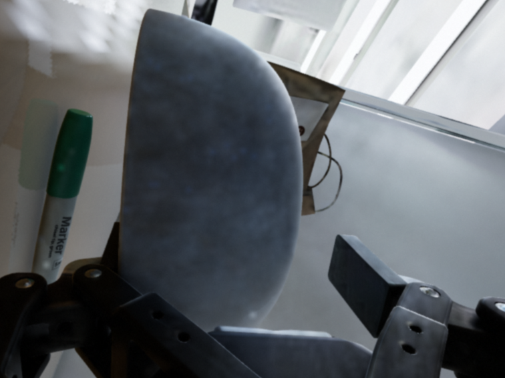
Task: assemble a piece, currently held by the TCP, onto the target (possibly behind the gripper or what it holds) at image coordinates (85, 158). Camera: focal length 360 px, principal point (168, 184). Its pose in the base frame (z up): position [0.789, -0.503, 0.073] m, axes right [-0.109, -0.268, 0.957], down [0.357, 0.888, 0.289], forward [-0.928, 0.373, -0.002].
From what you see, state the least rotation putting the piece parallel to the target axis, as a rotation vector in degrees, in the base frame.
[-12, 5, 0]
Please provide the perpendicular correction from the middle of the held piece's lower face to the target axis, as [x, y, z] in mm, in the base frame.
[-29.2, 4.0, 0.0]
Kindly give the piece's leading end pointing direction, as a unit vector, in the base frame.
[0.09, 0.21, -0.97]
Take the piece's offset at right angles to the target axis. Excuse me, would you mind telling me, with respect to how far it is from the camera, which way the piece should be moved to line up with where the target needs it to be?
Farther from the camera
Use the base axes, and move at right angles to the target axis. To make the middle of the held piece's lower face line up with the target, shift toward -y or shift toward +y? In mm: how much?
+y, 4.0 mm
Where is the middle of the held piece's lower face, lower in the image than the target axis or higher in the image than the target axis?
Lower
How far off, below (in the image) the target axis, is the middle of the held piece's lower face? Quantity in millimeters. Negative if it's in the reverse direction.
7.7
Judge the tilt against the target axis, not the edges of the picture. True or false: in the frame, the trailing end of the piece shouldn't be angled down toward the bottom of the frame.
False
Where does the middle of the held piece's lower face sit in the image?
(141, 189)
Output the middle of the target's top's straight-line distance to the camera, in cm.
22.8 cm
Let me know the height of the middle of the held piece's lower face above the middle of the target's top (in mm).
40.2 mm
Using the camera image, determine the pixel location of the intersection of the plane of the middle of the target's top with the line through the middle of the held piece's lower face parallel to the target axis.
(69, 167)
